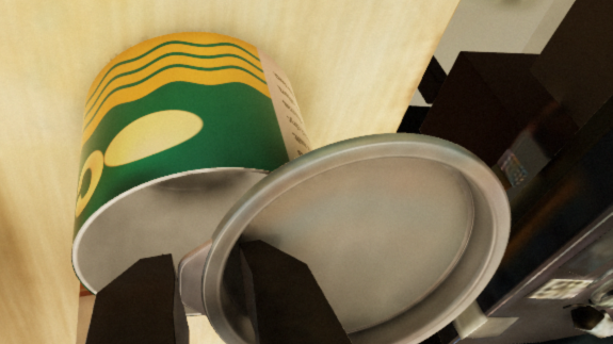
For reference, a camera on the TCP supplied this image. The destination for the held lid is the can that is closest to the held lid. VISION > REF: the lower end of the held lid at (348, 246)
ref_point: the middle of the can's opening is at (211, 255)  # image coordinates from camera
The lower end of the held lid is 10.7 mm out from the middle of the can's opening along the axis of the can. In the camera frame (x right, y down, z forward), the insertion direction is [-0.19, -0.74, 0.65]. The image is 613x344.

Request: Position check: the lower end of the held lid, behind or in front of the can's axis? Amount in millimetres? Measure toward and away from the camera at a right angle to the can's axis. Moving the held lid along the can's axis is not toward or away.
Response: In front, 7.1 mm
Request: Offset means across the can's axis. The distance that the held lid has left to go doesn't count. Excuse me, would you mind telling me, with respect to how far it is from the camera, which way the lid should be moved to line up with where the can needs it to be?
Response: Farther from the camera
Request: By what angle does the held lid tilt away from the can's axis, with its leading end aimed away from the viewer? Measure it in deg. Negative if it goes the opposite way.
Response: 13
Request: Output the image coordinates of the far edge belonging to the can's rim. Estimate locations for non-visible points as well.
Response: (234, 308)
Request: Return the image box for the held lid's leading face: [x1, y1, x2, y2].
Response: [219, 136, 471, 331]
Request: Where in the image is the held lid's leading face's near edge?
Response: (335, 140)
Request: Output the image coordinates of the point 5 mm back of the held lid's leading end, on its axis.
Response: (355, 262)
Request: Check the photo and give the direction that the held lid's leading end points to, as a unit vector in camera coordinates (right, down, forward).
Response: [-0.19, -0.56, 0.81]
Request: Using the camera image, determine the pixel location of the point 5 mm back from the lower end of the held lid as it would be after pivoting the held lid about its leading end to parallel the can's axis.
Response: (354, 266)
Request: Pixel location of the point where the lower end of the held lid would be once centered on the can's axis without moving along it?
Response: (216, 294)
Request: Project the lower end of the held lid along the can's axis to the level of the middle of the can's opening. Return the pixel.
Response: (335, 209)
